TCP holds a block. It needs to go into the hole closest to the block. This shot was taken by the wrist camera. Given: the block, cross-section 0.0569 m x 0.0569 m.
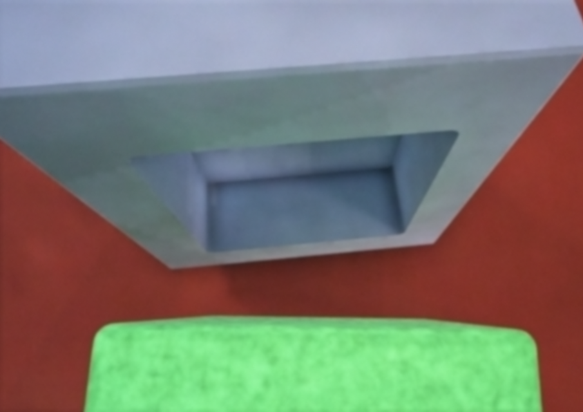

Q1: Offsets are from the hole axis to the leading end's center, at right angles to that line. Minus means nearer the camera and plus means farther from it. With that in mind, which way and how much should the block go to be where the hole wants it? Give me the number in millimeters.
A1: +9.6 mm
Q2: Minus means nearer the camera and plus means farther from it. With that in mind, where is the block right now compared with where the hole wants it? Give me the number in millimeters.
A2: -9.6 mm
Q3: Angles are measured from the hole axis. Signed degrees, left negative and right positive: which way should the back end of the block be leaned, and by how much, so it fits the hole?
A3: +6.7°
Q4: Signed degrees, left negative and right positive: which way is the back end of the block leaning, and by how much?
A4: -6.7°
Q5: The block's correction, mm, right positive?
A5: -1.0 mm
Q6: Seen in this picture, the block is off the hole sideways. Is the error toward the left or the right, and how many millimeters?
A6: Toward the right, 1.0 mm
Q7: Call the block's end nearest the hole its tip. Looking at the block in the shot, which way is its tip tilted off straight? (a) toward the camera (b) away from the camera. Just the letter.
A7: a
